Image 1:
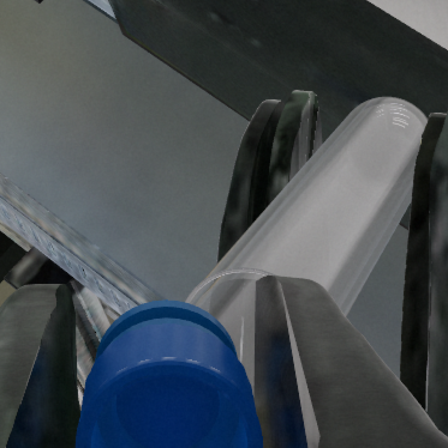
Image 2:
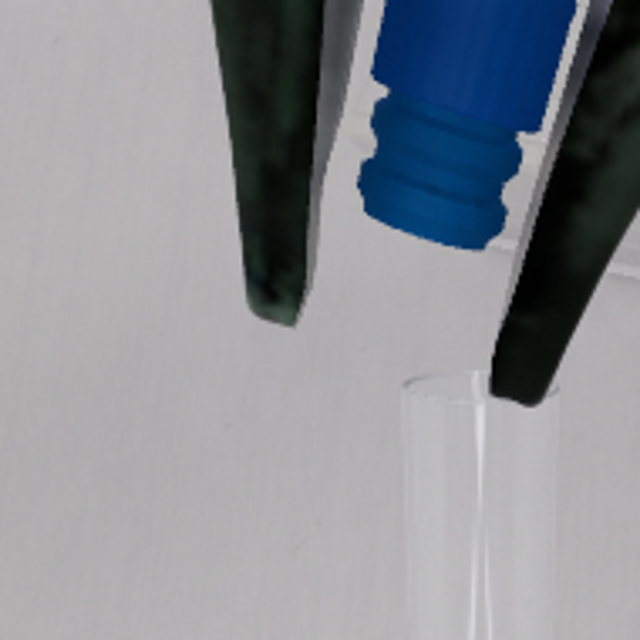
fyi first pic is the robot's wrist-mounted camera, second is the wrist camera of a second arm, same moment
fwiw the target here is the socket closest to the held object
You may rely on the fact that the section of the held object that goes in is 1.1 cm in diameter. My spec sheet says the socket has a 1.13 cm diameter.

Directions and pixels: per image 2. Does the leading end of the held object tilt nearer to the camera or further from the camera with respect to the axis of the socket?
further

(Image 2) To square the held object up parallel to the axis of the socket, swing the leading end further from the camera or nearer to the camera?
nearer

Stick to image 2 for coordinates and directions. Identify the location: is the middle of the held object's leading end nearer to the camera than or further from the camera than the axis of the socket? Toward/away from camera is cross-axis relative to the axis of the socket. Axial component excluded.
further

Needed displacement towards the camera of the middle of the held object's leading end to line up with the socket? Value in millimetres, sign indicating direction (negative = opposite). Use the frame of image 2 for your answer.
2

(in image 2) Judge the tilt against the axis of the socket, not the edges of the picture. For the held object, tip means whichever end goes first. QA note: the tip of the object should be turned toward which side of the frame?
Right

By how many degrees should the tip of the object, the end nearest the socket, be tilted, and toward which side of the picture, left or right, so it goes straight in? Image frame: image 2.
16° to the right

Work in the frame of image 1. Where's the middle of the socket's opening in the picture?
[248, 339]

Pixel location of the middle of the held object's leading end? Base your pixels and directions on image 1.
[166, 361]

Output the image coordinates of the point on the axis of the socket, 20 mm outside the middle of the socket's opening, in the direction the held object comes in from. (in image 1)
[184, 429]

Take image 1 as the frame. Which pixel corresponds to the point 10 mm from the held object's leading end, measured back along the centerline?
[167, 412]

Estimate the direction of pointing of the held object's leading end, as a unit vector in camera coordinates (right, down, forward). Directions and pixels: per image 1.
[0.02, -0.18, 0.98]

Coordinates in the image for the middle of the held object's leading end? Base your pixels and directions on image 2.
[424, 229]

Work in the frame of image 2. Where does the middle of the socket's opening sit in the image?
[480, 384]

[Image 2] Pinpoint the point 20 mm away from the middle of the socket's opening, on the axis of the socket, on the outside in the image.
[478, 81]

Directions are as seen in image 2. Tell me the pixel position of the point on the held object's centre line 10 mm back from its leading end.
[461, 79]

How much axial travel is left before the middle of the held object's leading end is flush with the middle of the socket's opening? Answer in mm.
11 mm

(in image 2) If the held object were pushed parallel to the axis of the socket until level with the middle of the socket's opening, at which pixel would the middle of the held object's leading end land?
[428, 380]

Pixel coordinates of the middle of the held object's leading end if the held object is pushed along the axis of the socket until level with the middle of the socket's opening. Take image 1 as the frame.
[200, 318]

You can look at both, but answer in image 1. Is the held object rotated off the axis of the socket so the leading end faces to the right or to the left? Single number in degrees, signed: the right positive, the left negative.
-16

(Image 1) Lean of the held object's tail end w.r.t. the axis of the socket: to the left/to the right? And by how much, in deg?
16° right
